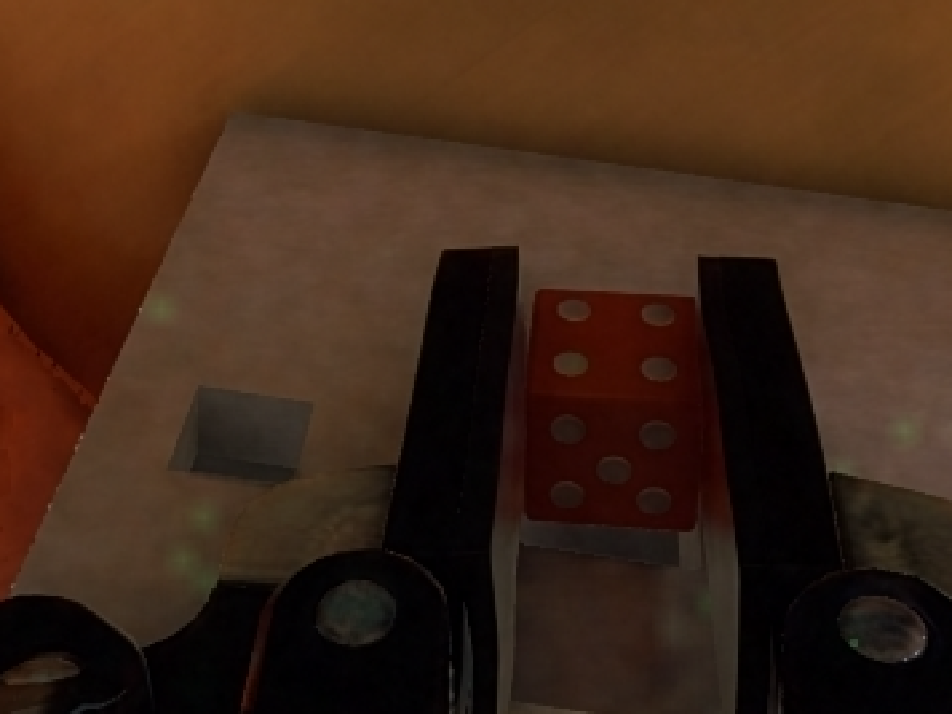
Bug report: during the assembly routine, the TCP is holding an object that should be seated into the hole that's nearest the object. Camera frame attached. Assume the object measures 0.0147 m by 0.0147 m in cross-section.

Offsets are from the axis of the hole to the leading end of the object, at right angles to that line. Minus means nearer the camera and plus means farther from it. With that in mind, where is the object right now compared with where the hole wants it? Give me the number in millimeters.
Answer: -1.7 mm
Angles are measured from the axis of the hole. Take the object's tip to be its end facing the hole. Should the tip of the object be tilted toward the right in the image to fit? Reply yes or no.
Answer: no
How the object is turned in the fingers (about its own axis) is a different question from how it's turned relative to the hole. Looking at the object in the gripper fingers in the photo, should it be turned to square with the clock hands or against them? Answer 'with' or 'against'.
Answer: against
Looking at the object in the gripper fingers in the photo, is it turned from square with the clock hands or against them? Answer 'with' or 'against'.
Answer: with
